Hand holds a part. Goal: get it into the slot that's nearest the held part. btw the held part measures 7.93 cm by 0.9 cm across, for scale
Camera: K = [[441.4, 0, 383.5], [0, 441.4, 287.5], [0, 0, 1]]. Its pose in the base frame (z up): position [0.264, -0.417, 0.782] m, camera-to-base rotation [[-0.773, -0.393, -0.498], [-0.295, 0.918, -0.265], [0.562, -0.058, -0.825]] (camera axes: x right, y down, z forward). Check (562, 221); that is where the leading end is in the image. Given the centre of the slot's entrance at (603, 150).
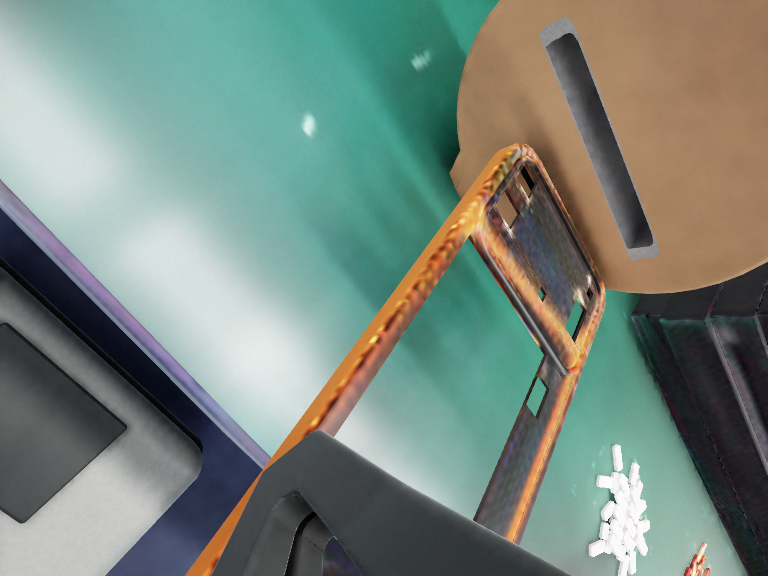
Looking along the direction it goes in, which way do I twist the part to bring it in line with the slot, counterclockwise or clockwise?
Twist it 1.6° counterclockwise.

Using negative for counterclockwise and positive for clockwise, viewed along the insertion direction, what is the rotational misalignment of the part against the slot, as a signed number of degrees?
+1.6°

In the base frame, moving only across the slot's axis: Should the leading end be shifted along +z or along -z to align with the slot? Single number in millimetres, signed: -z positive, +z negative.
-18.8

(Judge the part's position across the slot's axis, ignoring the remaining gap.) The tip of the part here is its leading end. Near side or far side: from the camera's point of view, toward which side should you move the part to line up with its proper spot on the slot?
Near side

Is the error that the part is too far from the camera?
Yes

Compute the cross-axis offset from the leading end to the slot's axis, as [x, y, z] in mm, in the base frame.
[16.2, -10.1, 18.8]

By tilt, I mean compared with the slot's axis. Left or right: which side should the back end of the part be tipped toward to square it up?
Left

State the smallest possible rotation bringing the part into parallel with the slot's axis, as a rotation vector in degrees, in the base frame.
[-5, 3, -9]
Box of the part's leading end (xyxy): [518, 147, 602, 284]
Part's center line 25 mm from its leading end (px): (541, 263)
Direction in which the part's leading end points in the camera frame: [0.52, -0.68, 0.52]
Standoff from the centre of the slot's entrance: 10.4 mm
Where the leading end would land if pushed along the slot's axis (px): (574, 208)
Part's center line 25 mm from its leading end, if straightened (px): (530, 256)
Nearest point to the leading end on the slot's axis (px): (590, 163)
